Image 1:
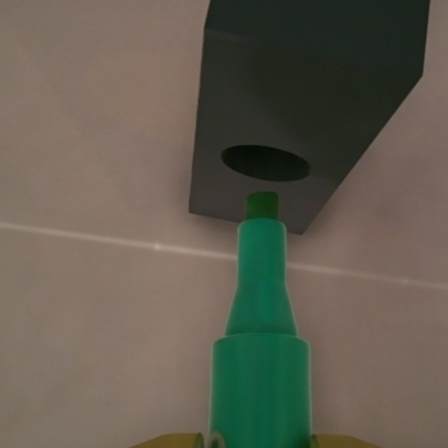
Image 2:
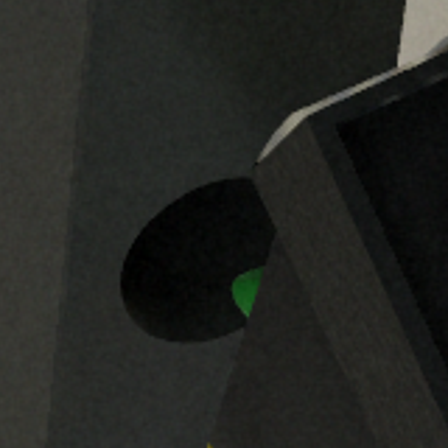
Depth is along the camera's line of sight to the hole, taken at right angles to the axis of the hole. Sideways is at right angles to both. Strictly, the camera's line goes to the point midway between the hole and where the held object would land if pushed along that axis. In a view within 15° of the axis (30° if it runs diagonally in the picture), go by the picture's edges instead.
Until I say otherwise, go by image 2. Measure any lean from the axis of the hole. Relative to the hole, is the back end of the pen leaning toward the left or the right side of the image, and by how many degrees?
Toward the right side, 11 degrees
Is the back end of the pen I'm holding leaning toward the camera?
Yes.
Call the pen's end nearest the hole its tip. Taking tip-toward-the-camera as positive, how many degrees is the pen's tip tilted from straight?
-3 degrees
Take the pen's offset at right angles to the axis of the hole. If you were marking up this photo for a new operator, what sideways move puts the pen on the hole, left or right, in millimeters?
Left, 1.8 mm
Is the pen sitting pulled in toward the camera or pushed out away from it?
Pulled in toward the camera, 2.8 mm.
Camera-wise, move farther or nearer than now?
Farther
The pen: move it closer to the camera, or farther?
Farther
